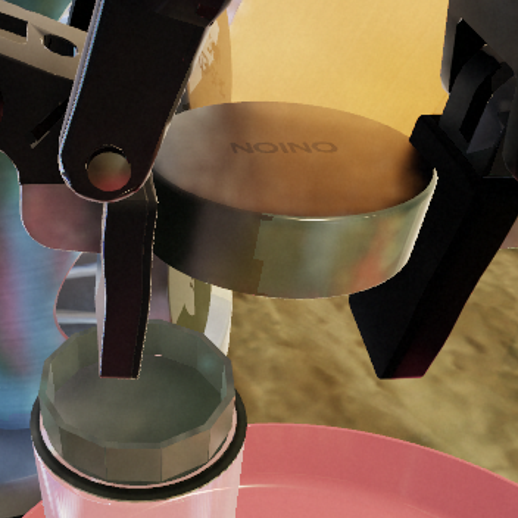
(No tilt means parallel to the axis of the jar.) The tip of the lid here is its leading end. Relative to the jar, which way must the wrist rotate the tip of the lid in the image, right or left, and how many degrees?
Right, 4.5 degrees

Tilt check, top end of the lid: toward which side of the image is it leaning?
Right

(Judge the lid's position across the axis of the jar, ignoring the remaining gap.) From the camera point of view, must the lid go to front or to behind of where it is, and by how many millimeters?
To front, 6.6 mm

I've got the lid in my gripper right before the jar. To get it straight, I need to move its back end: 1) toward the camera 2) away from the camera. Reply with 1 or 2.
1

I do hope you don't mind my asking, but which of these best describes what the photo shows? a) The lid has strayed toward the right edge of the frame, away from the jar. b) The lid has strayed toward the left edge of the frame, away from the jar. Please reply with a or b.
a

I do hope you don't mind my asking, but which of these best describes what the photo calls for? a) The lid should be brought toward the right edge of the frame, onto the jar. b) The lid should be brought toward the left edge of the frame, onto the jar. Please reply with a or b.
b
